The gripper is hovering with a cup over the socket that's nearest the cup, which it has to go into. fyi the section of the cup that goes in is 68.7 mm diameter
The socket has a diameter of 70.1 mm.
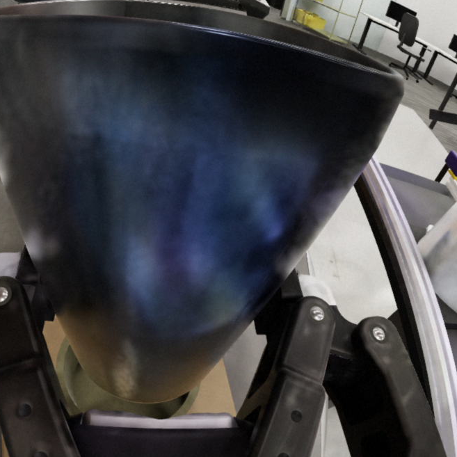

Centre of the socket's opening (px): (128, 366)
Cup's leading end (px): (145, 342)
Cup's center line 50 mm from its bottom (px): (154, 261)
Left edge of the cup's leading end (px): (77, 338)
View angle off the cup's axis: 32°
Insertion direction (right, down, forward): [-0.12, 0.60, 0.79]
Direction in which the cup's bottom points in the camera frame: [-0.14, 0.70, 0.70]
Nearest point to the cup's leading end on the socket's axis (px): (127, 339)
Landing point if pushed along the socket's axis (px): (143, 369)
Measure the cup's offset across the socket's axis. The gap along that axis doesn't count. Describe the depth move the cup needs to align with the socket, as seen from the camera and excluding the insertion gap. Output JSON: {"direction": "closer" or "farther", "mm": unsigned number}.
{"direction": "farther", "mm": 1.2}
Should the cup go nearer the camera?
No
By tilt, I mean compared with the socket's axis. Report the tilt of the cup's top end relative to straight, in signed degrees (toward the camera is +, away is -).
-8°
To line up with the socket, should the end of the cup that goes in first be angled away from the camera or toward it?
away
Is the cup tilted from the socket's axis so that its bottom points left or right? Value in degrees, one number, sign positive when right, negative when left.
-2
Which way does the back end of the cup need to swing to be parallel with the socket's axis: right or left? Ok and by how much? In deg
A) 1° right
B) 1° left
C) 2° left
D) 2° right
C
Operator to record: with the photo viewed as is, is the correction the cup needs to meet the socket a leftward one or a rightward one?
Leftward
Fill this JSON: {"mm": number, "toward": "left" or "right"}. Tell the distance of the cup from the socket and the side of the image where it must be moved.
{"mm": 7.9, "toward": "left"}
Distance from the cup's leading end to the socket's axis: 8.0 mm
